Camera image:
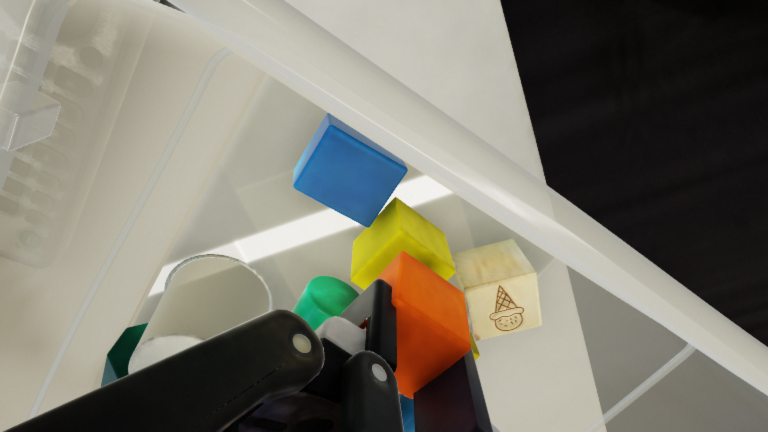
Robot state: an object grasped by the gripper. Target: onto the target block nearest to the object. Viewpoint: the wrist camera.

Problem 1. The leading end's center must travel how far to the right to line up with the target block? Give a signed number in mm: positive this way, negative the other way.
0
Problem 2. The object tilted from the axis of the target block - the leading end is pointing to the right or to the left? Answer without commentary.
Right
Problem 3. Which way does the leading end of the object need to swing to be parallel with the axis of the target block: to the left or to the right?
Left
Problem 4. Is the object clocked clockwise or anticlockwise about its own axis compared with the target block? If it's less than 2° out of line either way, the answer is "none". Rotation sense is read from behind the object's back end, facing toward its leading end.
Anticlockwise
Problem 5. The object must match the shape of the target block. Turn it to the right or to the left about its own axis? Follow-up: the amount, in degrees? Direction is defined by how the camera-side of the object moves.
Right, 4°
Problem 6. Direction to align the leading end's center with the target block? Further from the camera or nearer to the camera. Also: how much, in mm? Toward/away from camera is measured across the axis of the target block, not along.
0 mm
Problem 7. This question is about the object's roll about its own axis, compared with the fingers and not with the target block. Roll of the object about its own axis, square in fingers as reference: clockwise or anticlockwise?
Anticlockwise
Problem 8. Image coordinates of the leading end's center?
(408, 297)
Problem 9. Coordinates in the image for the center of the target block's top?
(404, 277)
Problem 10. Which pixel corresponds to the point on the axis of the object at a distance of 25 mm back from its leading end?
(406, 347)
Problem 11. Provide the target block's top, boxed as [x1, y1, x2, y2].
[349, 229, 458, 320]
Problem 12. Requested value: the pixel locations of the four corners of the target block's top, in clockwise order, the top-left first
(400, 229), (458, 272), (407, 320), (349, 282)
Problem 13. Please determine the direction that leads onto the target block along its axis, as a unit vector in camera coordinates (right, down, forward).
[-0.06, -0.44, 0.90]
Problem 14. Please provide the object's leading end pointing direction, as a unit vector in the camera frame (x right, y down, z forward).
[0.07, -0.44, 0.89]
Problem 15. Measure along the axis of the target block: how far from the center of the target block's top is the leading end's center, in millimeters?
13 mm
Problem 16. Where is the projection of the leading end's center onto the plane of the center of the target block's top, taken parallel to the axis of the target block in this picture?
(404, 277)
